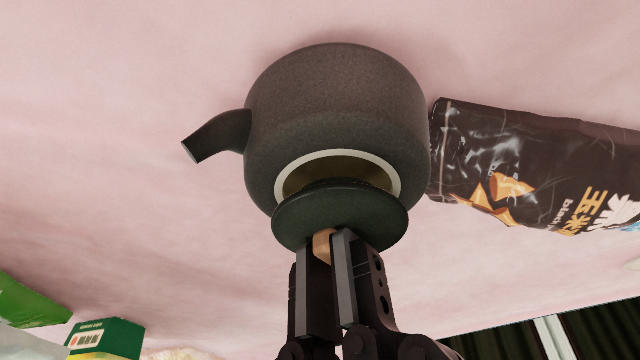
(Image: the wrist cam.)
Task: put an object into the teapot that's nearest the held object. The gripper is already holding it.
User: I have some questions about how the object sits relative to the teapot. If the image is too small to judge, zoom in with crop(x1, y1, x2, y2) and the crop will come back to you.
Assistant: crop(200, 100, 420, 320)
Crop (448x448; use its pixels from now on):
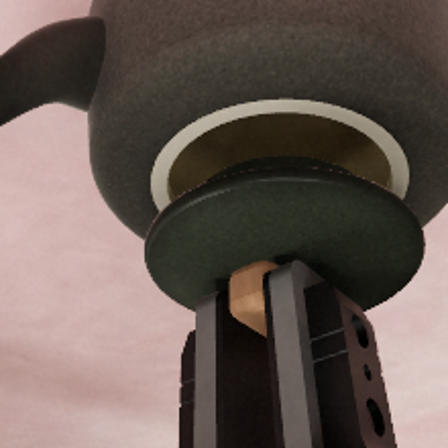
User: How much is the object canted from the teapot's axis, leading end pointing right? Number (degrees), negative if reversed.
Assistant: 0.0
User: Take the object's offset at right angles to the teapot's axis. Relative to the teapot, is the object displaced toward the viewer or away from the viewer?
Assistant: Away from the viewer
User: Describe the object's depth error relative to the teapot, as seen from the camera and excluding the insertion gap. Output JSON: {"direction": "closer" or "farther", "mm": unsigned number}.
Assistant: {"direction": "farther", "mm": 4}
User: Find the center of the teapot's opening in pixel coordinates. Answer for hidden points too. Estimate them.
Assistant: (279, 191)
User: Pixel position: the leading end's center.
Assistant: (281, 214)
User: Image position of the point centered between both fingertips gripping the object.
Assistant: (273, 326)
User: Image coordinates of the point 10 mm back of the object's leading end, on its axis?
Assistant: (283, 251)
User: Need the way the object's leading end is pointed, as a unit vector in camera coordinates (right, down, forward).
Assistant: [-0.01, -0.76, 0.64]
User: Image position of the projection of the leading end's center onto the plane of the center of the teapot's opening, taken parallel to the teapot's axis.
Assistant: (280, 201)
